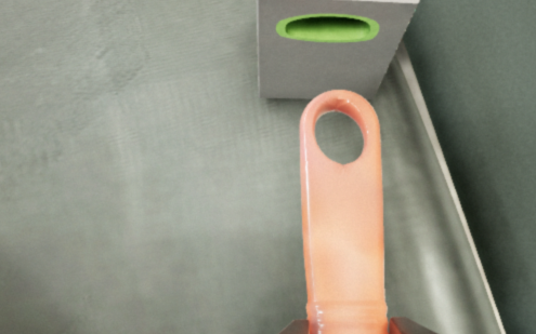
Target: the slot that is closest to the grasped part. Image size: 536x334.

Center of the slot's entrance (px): (328, 28)
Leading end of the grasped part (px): (338, 94)
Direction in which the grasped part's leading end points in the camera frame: [-0.05, -0.97, 0.22]
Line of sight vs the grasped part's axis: 56 deg
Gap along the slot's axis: 20 mm
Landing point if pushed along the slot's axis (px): (334, 36)
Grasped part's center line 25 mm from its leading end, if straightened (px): (342, 171)
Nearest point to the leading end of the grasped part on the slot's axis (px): (331, 87)
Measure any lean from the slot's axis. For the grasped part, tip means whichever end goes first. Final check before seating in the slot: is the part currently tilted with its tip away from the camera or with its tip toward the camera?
It is tilted with its tip 2° away from the camera.
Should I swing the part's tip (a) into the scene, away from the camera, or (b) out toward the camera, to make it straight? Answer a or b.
b
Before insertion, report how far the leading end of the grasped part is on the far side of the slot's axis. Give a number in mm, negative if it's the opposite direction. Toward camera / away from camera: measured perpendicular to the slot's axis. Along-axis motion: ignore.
4
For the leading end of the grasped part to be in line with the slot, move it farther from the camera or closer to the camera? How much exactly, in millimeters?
4 mm closer
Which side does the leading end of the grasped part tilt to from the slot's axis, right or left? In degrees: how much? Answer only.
1 deg left
